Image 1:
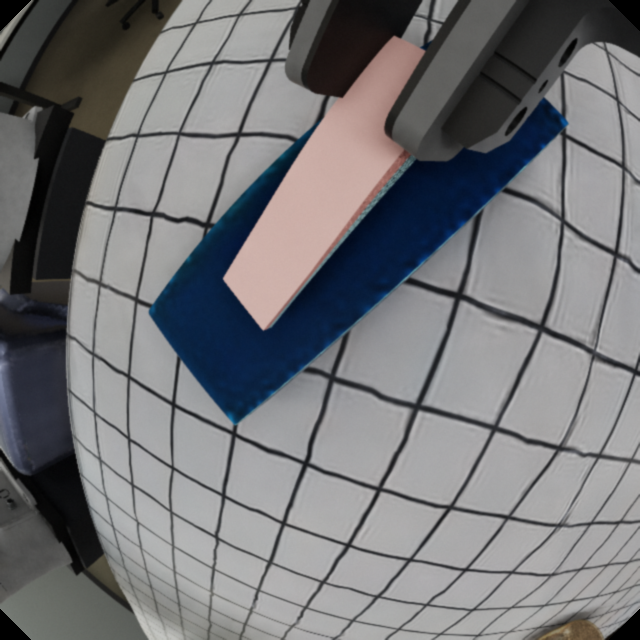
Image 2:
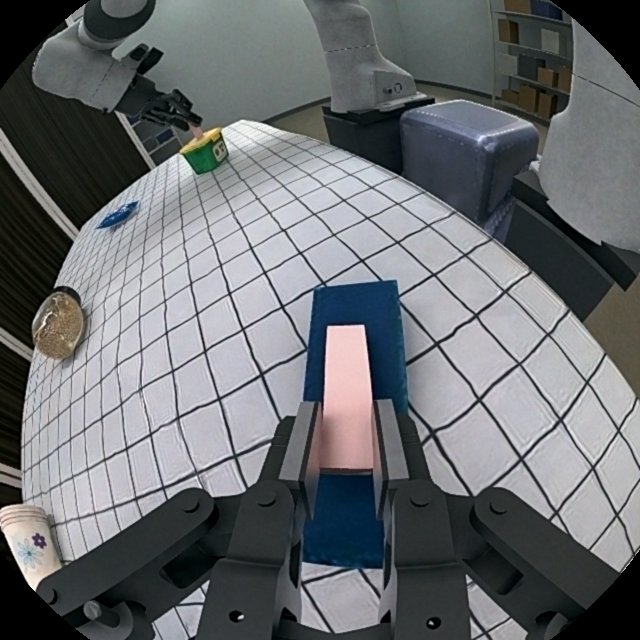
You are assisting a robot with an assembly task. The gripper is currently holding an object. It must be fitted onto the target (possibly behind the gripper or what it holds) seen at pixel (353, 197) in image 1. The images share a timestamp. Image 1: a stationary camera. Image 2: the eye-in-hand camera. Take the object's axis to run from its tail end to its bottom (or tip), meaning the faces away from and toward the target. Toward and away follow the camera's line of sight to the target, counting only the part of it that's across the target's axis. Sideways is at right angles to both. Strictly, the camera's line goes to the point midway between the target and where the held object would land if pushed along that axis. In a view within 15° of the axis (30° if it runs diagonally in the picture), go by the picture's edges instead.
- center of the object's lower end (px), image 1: [336, 189]
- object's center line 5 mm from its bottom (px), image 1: [326, 184]
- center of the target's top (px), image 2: [353, 409]
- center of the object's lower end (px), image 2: [346, 392]
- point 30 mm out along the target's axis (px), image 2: [343, 391]
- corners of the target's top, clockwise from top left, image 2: [313, 286], [397, 278], [404, 570], [287, 560]
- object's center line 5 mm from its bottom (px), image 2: [346, 386]
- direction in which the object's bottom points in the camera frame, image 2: [0.12, 0.72, 0.68]
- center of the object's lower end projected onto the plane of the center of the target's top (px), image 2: [352, 402]
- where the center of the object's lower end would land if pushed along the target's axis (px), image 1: [345, 207]
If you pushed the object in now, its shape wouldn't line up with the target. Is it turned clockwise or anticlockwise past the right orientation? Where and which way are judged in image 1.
It's turned anticlockwise past it.
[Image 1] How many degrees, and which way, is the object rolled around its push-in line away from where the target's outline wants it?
3° counterclockwise.
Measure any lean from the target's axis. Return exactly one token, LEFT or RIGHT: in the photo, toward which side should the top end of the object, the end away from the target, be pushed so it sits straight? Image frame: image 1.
RIGHT
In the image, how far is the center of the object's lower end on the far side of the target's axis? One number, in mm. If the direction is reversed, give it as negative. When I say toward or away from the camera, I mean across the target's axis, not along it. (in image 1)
-2
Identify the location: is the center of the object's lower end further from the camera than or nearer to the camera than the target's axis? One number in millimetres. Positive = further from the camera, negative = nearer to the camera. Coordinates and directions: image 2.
4
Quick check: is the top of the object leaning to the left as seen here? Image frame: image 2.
No.
